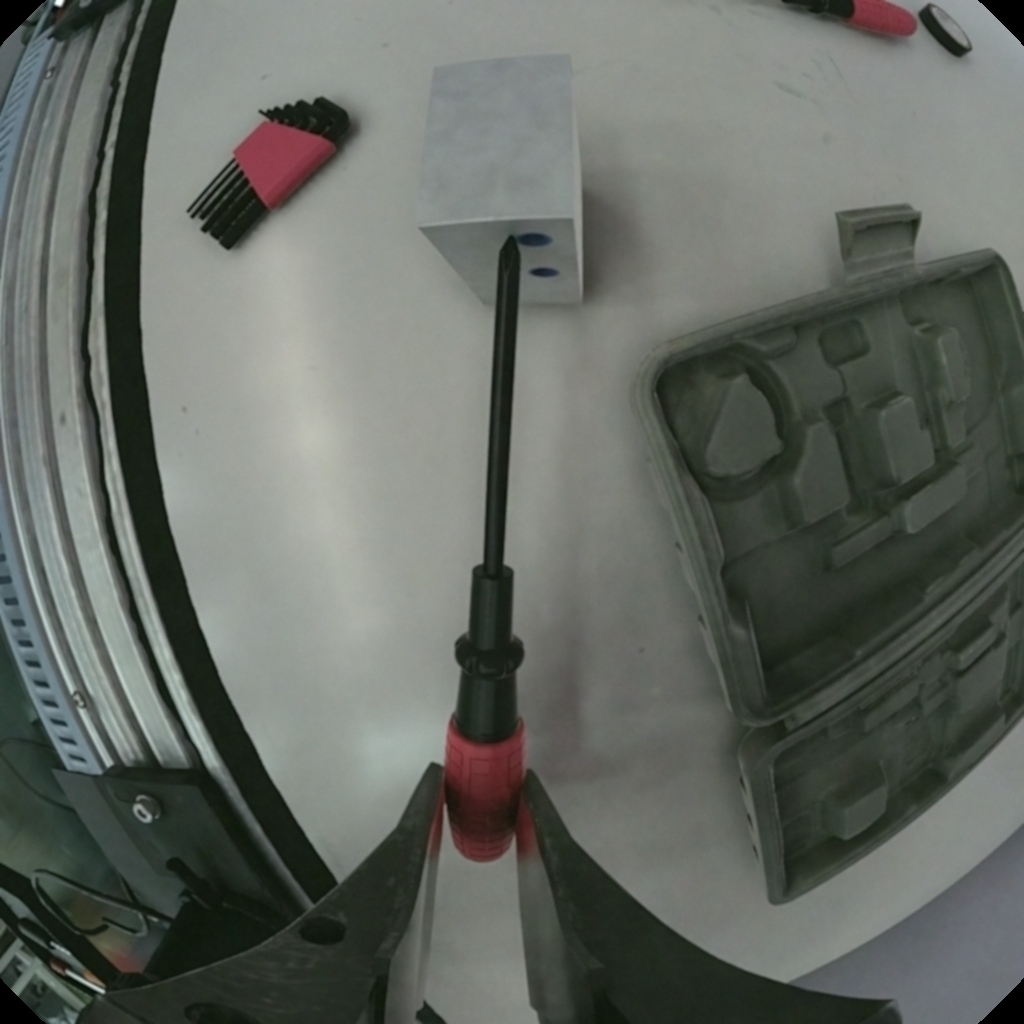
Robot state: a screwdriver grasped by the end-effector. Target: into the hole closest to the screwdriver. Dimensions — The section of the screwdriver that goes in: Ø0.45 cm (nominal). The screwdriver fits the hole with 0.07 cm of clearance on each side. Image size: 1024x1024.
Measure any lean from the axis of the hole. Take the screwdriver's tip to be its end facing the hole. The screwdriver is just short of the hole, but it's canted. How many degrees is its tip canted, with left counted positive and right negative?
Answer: -2°

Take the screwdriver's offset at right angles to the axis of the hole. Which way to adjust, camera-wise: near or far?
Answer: Far.

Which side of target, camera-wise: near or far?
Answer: Near.

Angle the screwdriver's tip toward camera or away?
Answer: away

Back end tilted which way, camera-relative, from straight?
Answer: Away from the camera.

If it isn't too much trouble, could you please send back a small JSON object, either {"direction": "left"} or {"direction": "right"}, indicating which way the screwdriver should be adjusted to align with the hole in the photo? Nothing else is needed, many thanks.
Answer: {"direction": "right"}
